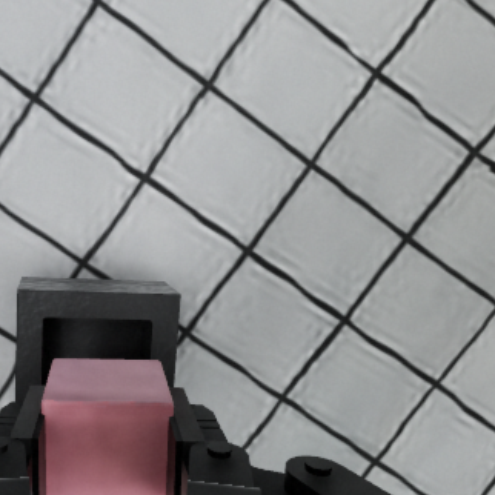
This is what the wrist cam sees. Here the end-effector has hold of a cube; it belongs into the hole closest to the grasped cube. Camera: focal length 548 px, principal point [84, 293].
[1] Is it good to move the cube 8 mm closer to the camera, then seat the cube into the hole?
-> Not yet. Swing the cube's tail end 5° right, pivoting on its leading end. Turn it 2° clockwise, as seen from its tail end. Then make that move, and push it straight in.
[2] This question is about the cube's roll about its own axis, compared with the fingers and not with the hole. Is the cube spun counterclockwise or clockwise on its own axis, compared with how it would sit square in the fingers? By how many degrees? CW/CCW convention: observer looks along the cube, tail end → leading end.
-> 0°
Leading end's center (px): [105, 407]
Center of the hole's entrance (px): [95, 370]
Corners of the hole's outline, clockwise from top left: [42, 317], [152, 320], [146, 421], [39, 419]
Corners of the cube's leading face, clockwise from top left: [52, 357], [160, 359], [157, 455], [53, 453]
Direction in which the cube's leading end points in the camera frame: [0.03, -0.21, 0.98]
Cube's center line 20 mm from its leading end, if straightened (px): [112, 435]
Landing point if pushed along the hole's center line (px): [102, 393]
